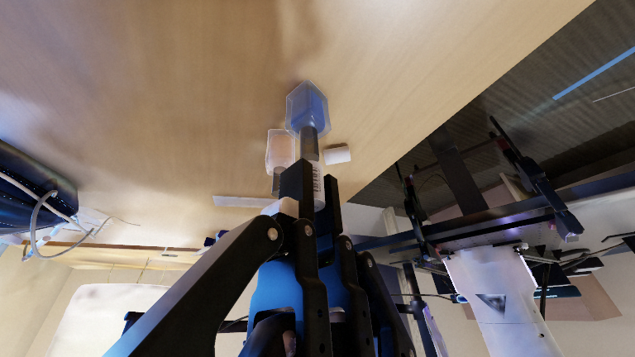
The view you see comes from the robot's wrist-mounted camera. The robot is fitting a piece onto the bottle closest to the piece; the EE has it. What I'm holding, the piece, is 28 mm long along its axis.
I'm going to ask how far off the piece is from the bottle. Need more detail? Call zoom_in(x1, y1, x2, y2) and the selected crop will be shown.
zoom_in(250, 120, 350, 220)
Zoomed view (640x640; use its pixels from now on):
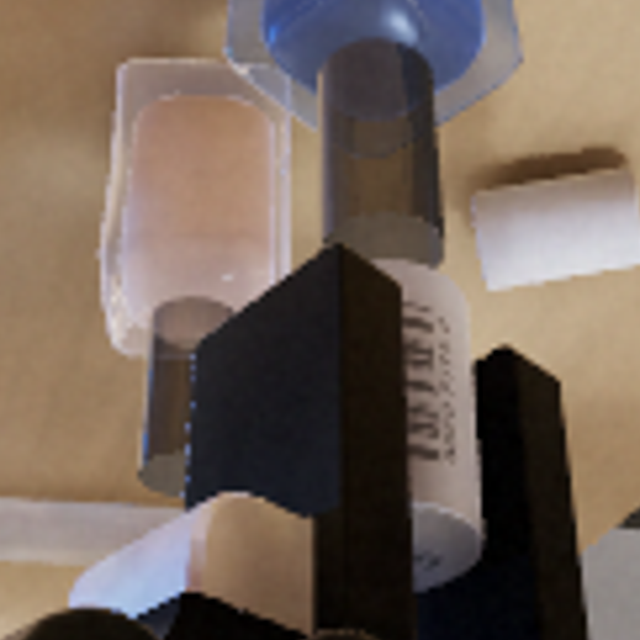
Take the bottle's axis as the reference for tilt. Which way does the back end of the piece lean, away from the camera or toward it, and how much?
Toward the camera, 4 degrees.
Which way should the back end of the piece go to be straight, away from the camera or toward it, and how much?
Away from the camera, 4 degrees.
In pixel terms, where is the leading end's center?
(383, 314)
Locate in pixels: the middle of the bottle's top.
(383, 252)
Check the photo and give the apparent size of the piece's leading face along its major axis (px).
169 px
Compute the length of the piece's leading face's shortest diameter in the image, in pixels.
107 px
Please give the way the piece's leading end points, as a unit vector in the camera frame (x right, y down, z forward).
[-0.05, -0.80, 0.59]
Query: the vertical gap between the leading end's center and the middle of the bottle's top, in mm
7.8 mm
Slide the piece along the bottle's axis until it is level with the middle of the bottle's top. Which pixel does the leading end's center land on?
(381, 253)
